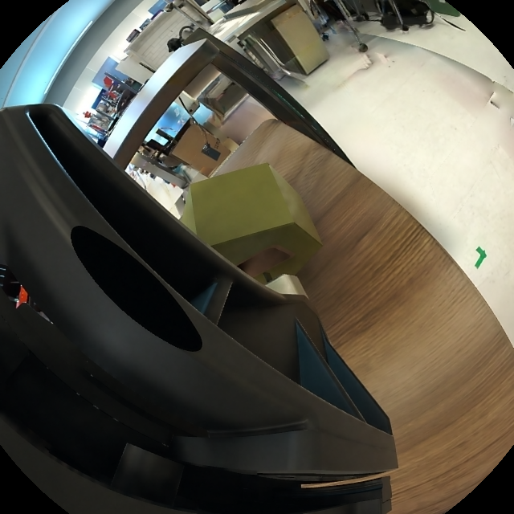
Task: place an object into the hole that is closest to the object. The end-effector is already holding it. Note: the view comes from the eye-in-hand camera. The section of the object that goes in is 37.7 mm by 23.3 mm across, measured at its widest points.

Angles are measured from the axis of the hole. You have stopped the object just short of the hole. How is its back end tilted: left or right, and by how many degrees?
Right, 8°

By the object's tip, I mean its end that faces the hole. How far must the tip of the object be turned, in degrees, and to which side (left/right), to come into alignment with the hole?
8 degrees, right
